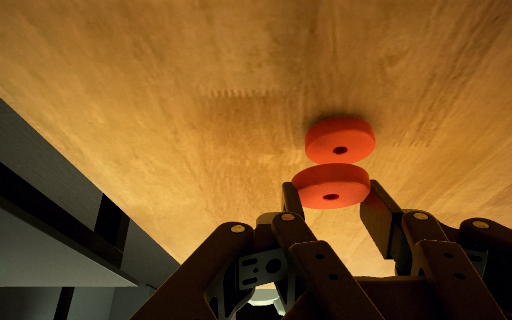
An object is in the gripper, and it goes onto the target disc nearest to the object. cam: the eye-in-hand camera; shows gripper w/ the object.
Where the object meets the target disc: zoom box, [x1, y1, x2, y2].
[220, 60, 390, 230]
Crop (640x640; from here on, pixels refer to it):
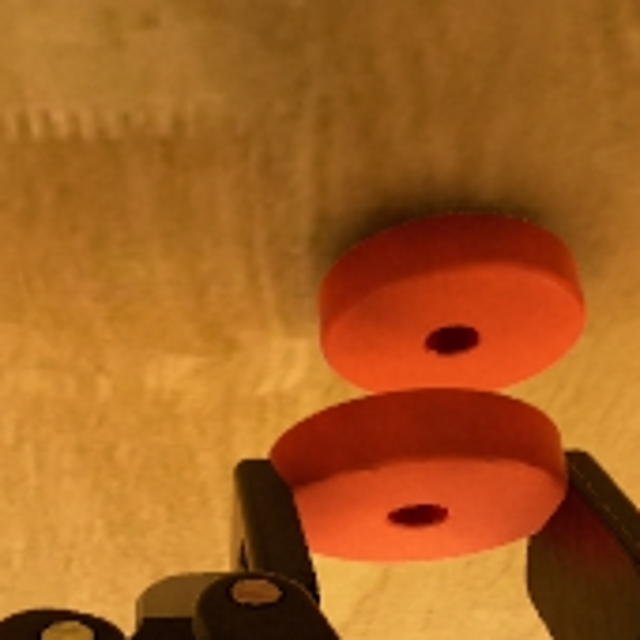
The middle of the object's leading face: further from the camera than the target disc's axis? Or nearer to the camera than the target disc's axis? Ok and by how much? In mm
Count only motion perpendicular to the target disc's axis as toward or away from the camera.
nearer, 9.5 mm
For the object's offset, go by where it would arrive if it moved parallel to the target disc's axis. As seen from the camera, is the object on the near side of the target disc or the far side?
near
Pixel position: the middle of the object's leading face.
[410, 448]
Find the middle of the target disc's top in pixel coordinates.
[452, 341]
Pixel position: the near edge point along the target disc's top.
[445, 269]
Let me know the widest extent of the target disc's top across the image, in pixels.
267 px
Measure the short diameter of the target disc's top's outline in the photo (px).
132 px
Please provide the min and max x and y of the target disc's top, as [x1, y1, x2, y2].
[322, 266, 587, 403]
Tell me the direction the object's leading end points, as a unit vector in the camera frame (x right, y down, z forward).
[-0.01, -0.89, 0.46]
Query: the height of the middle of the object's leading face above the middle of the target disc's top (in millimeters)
20.9 mm
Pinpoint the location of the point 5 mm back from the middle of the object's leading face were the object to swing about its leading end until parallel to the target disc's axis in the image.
[414, 483]
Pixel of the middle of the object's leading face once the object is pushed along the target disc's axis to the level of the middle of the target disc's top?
[393, 314]
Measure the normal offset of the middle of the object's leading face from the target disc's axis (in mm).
12.1 mm
